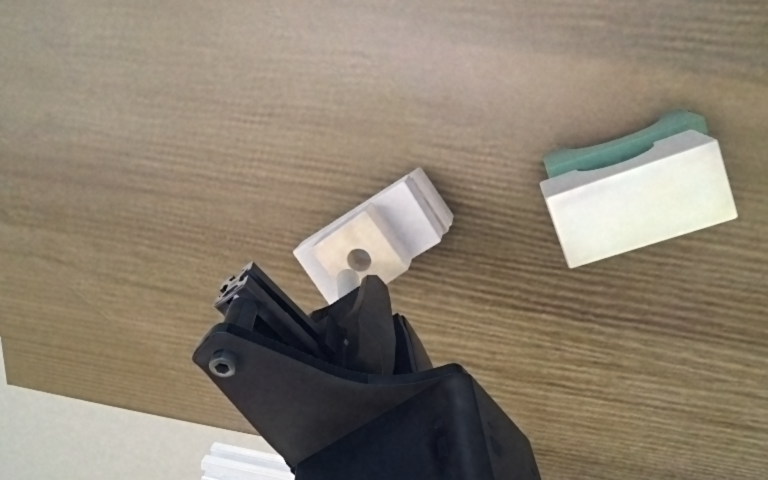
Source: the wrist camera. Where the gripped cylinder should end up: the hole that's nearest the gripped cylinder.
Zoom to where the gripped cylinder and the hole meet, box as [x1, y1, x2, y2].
[300, 230, 400, 330]
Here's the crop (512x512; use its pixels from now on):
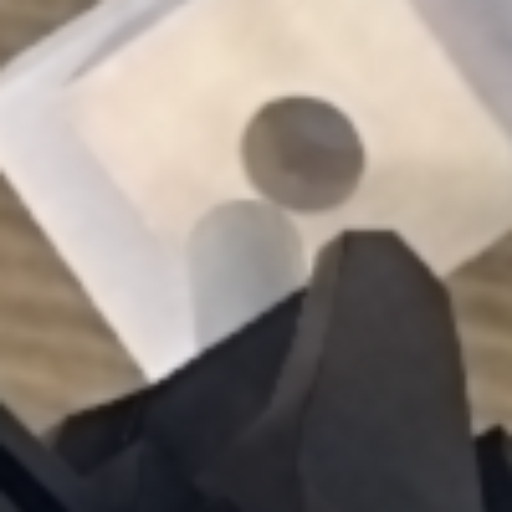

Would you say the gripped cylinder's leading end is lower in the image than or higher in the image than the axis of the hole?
Lower

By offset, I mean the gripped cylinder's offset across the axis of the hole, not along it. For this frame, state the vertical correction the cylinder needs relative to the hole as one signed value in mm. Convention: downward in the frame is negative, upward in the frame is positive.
+1.8 mm

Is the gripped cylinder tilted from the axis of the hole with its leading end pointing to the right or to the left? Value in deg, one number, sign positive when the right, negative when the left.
-17

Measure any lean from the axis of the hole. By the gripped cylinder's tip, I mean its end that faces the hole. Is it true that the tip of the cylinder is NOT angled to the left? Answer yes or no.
no

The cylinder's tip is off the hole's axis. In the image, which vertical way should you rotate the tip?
Down

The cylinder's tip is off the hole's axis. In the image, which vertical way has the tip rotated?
Up
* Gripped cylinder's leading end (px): (243, 252)
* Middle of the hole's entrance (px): (302, 156)
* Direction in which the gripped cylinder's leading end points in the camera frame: [-0.13, -0.38, 0.91]
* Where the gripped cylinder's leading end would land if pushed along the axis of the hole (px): (290, 177)
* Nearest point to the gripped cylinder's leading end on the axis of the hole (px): (255, 229)
